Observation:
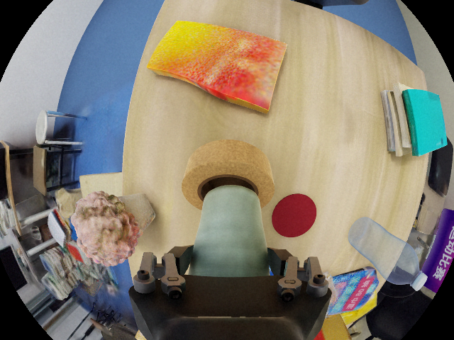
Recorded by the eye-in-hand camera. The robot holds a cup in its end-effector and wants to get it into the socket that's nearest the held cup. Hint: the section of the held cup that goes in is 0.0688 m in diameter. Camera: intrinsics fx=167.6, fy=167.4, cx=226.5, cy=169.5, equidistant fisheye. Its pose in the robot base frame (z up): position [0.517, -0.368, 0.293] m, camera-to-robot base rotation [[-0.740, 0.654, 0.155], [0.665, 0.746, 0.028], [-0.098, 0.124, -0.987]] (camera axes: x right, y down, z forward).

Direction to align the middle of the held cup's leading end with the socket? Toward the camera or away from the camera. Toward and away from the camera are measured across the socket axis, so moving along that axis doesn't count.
Away

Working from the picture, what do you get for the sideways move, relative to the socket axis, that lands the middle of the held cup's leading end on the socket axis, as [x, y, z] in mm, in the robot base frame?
[7.7, 0.4, -4.1]

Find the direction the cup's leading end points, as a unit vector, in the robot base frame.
[-0.40, -0.50, -0.77]

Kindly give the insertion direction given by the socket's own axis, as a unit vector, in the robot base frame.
[-0.39, -0.49, -0.78]

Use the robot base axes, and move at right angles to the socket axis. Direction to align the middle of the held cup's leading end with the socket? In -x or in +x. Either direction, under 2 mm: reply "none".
+x

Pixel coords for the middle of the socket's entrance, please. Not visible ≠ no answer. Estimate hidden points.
(227, 194)

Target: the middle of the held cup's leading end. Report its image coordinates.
(231, 199)

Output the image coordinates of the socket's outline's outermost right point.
(254, 195)

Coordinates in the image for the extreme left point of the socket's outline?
(200, 193)

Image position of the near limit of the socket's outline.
(228, 176)

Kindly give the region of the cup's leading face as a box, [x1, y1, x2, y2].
[205, 184, 257, 212]

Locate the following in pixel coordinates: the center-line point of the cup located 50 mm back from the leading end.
(230, 238)

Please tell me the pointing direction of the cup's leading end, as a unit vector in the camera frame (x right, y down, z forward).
[0.04, -0.73, 0.69]

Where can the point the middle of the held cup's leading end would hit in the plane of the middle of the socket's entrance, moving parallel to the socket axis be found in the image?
(231, 191)

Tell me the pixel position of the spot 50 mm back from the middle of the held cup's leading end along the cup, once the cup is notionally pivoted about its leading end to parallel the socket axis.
(230, 238)
